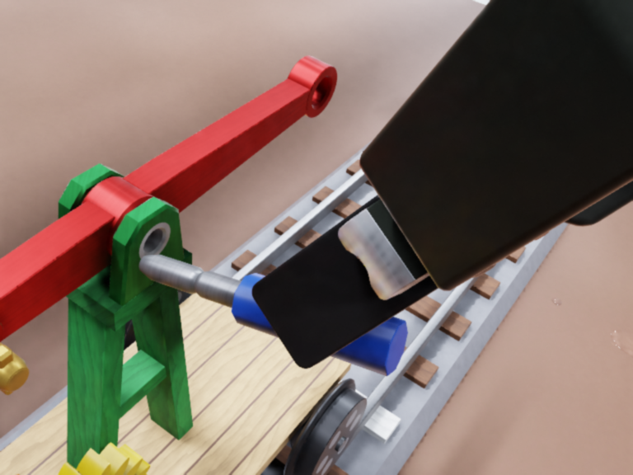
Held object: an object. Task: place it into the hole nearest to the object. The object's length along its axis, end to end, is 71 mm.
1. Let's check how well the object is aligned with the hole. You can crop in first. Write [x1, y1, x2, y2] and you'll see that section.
[80, 180, 260, 360]
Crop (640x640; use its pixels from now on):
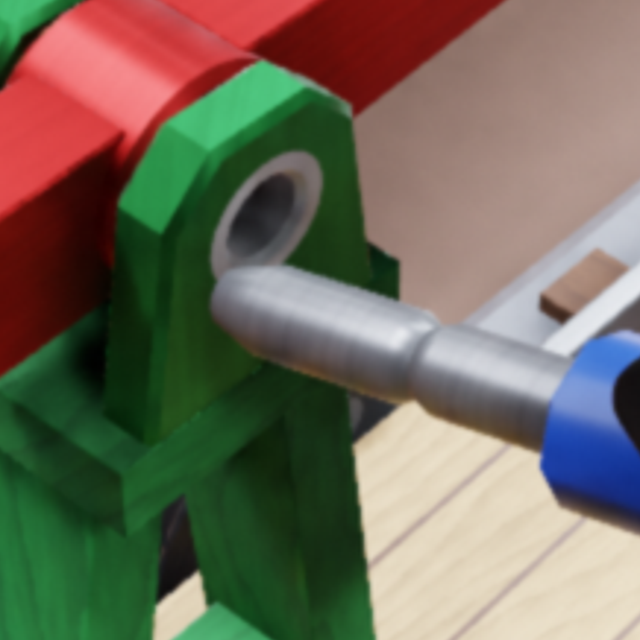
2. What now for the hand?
Swing the object's tail end 12° toward the bottom of the picture and 7° away from the viewer, pivoting on its leading end. Shift the object 6.3 mm toward the top of the picture and 5.8 mm away from the viewer. Then guide it straight in.
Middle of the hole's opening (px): (266, 219)
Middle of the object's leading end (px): (230, 296)
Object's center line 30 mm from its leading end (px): (572, 411)
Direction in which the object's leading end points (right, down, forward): [-0.88, -0.25, 0.40]
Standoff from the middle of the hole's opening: 4.6 mm
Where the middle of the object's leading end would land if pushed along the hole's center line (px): (184, 266)
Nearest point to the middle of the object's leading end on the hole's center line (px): (310, 247)
